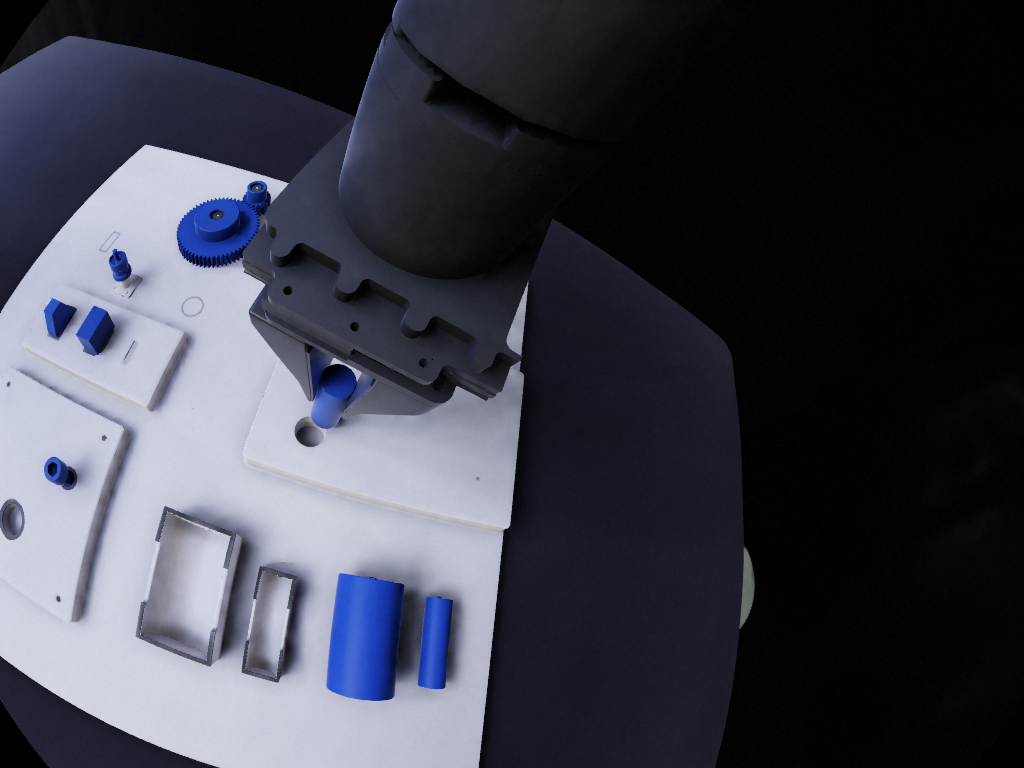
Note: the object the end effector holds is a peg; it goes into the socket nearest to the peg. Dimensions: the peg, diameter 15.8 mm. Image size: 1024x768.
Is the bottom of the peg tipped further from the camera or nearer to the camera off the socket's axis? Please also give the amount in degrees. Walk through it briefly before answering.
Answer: Bottom at [325, 414]
30 mm back along its center line: [332, 395]
If it were straight, that would be at [329, 389]
The difference has a component of 5.2 px nearer to the camera
At about 1.98 px/mm, that's 5.2 / 1.98 = 2.6 mm
Its rear end leans asin(2.6 / 30) = 5° that way, so its bottom points further from the camera
So: further, 5°
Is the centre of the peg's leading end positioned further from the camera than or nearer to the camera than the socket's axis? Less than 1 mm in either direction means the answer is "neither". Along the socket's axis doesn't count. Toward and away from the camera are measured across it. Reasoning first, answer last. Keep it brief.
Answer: Bottom at [325, 414], socket at [310, 431]
Gap along the axis ≈ 4.0 mm
Pushed straight in, it lands at [324, 417]
Its miss has a component of 15.8 px further from the camera
Scale that way ≈ 1.78 px/mm
Offset = 15.8 / 1.78 = 8.9 mm
So: further
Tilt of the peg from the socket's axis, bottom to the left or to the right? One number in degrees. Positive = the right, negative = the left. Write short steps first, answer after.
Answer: Bottom at [325, 414]
30 mm back along its center line: [332, 395]
If it were straight, that would be at [329, 389]
The difference has a component of 4.3 px to the right
At about 2.12 px/mm, that's 4.3 / 2.12 = 2.0 mm
Its rear end leans asin(2.0 / 30) = 4° that way, so its bottom points to the left
So: -4
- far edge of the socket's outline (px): [311, 416]
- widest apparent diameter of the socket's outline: 31 px
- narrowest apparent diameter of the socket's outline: 30 px
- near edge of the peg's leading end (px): [323, 429]
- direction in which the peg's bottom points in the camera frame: [-0.51, 0.35, 0.78]
